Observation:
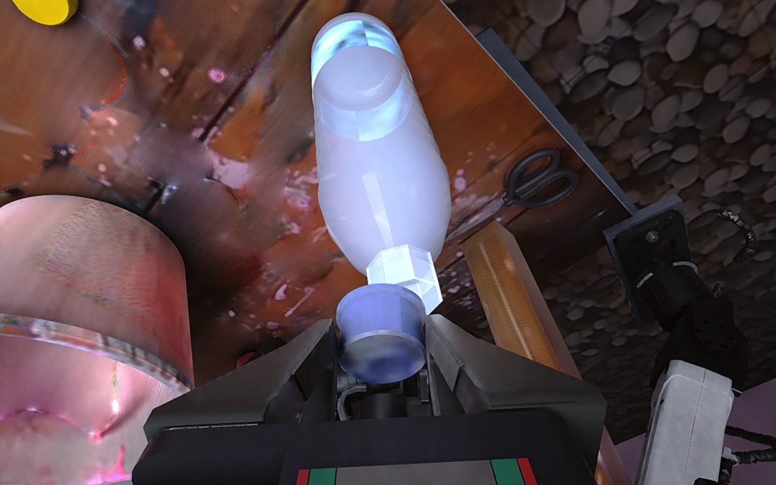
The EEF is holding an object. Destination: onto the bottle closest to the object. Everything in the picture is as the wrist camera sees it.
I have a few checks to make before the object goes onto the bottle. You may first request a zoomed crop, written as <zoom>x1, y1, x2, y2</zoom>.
<zoom>300, 210, 500, 410</zoom>
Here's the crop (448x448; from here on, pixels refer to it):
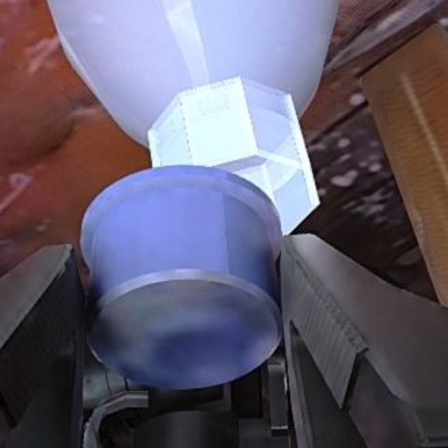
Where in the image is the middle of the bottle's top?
(239, 204)
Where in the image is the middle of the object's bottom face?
(181, 234)
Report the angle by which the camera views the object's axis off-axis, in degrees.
49.7°
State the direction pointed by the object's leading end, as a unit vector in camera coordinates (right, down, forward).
[-0.03, -0.65, 0.76]
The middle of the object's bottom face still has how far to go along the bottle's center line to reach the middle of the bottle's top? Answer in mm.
2.8 mm
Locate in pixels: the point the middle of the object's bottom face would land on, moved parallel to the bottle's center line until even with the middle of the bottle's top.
(179, 220)
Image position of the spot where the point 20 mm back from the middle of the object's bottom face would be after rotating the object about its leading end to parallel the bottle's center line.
(198, 341)
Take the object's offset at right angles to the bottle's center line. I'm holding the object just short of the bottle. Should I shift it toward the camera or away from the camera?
I should shift it toward the camera.
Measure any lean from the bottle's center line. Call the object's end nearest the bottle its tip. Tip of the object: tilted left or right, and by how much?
Right by 5.4°
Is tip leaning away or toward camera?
away
